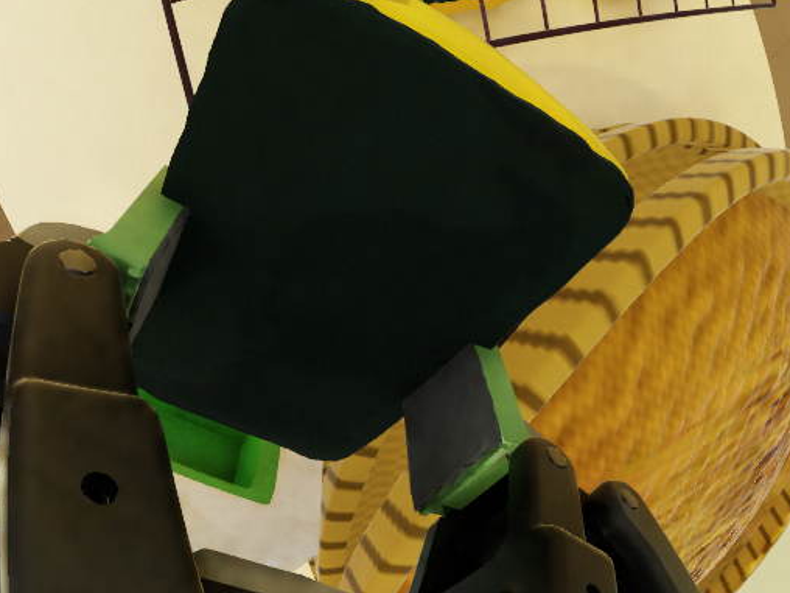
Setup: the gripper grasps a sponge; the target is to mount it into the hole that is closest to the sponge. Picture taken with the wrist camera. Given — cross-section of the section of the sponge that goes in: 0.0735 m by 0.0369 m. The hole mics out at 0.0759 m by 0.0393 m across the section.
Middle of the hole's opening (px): x=164, y=410
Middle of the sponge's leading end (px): x=232, y=375
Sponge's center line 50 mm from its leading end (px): x=313, y=268
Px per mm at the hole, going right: 2.8
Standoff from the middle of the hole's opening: 41.1 mm
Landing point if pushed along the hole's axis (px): x=188, y=446
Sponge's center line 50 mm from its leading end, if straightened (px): x=313, y=240
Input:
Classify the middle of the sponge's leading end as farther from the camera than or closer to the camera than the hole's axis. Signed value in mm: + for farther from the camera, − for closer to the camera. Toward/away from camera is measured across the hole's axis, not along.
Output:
-9.2
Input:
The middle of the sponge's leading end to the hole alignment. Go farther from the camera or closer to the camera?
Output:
Farther
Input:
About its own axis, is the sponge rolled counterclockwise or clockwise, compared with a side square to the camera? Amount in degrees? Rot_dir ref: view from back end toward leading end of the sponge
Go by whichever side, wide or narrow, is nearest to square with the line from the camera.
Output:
Counterclockwise, 17 degrees
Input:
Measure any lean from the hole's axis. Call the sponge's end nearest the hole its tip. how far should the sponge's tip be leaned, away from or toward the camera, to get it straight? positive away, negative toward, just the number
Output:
-12°
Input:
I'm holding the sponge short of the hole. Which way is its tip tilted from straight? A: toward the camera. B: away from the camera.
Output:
B
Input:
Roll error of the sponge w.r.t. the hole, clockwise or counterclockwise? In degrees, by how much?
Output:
Counterclockwise, 1 degree
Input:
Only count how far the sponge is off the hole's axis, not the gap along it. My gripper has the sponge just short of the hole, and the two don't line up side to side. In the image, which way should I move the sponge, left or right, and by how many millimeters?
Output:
Left, 13.5 mm
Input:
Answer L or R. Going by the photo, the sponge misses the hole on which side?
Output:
R
